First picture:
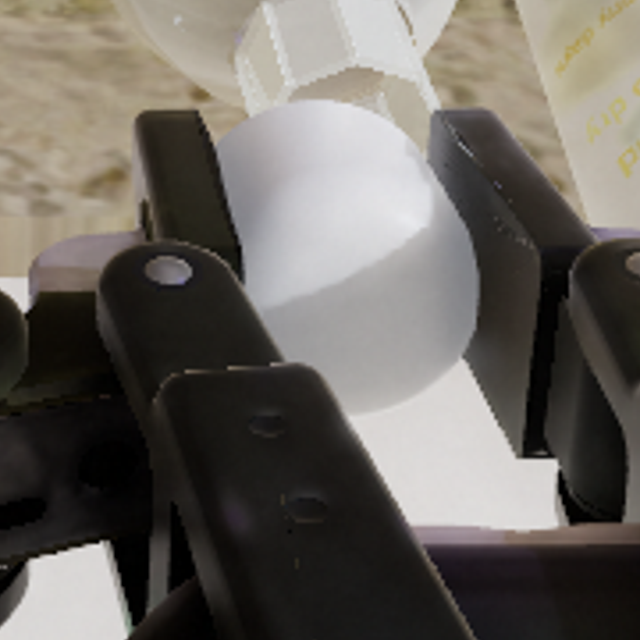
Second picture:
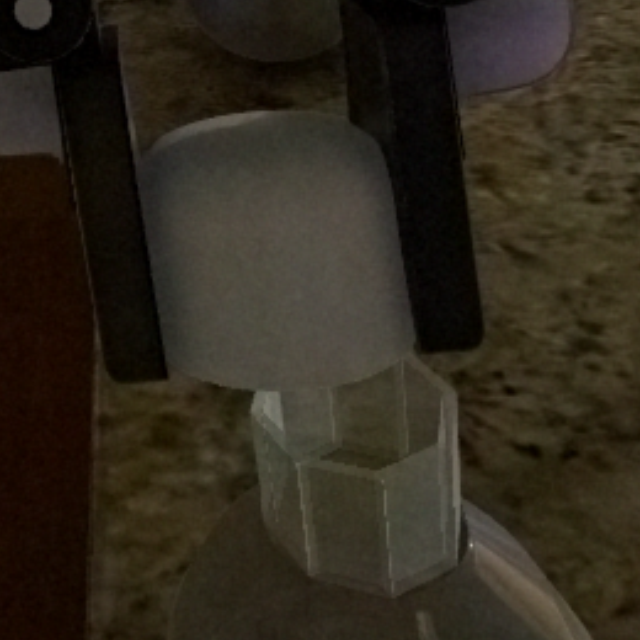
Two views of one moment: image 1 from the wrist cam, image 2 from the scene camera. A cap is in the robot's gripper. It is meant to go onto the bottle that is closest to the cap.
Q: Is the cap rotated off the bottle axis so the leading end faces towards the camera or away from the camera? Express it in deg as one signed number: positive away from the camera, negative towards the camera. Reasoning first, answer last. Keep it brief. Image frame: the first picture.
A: If it were straight, the cap would be seen about 41° from end-on
It's seen about 27° from end-on
Its rear end leans 41 - 27 = 14° towards the camera, so its leading end points away from the camera
Final answer: 14
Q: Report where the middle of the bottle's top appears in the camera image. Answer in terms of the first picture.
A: x=351, y=135
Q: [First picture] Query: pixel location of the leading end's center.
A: x=311, y=216
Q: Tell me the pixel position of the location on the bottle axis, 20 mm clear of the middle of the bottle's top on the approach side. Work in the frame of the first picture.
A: x=388, y=246
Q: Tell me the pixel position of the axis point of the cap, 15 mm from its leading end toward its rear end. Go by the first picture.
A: x=337, y=277
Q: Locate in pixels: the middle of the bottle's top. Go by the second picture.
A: x=350, y=401
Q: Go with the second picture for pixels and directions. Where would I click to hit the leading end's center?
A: x=280, y=329
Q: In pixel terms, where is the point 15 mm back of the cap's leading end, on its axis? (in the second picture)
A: x=261, y=203
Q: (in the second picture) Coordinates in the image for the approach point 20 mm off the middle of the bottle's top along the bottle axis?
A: x=338, y=264
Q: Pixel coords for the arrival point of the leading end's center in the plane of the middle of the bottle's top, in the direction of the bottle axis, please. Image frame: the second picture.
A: x=291, y=415
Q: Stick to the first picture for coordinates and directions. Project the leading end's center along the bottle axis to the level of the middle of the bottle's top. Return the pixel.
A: x=292, y=147
